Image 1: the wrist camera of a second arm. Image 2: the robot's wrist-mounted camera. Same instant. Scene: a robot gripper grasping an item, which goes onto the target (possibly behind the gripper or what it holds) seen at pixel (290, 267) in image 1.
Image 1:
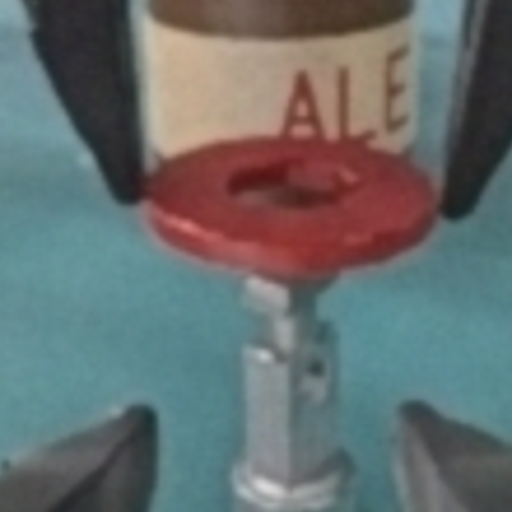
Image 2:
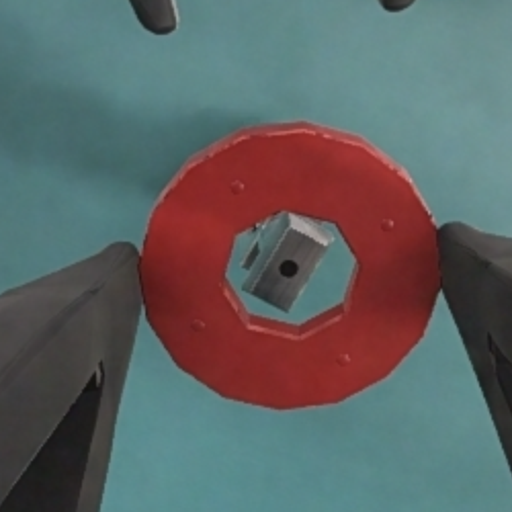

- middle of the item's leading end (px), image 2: [290, 262]
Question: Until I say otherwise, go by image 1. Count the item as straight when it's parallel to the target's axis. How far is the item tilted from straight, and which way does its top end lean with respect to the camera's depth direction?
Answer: 2 degrees, top end away from the camera
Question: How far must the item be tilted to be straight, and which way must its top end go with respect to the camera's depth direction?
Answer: 2 degrees, top end toward the camera
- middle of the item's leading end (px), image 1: [290, 213]
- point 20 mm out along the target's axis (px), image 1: [288, 150]
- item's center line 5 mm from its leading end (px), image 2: [291, 276]
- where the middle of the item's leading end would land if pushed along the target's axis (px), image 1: [291, 285]
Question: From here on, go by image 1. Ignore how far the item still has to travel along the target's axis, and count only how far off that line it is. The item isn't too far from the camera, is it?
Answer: No, it isn't.
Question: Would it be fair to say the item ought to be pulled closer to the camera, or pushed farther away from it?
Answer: pushed
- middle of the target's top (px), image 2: [288, 268]
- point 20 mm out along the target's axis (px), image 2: [297, 320]
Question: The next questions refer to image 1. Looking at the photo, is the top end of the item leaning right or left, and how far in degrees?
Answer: Right, 2°
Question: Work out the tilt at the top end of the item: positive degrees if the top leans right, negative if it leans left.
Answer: +2°
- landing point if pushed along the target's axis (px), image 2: [285, 234]
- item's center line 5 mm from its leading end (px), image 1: [290, 181]
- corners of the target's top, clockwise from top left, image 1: [245, 278], [295, 246], [334, 258], [285, 291]
